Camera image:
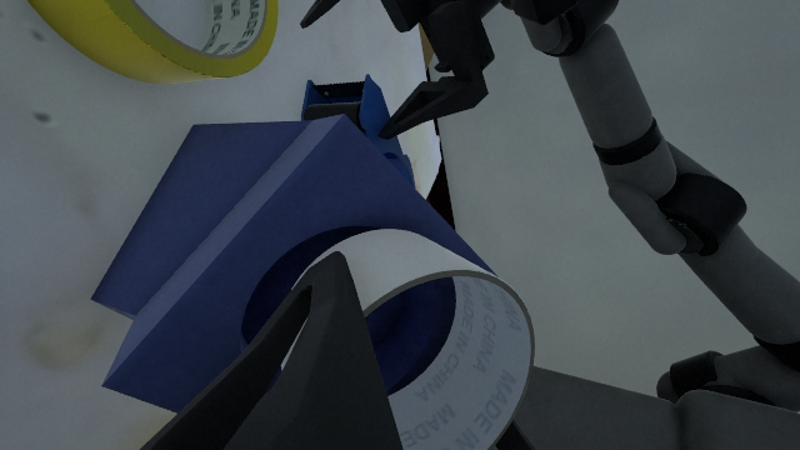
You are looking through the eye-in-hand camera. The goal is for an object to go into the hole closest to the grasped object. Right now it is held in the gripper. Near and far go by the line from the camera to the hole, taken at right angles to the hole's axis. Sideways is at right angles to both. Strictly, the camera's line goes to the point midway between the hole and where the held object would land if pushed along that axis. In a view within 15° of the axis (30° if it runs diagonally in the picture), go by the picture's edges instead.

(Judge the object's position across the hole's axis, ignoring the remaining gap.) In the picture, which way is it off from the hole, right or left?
right

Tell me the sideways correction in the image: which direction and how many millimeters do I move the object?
Left, 9.3 mm

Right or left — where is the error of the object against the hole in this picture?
Right

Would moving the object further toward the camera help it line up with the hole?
Yes

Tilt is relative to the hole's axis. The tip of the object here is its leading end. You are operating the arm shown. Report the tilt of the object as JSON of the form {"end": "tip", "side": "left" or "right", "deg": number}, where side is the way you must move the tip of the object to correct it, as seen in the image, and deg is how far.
{"end": "tip", "side": "left", "deg": 2}

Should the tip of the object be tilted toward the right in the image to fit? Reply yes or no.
no
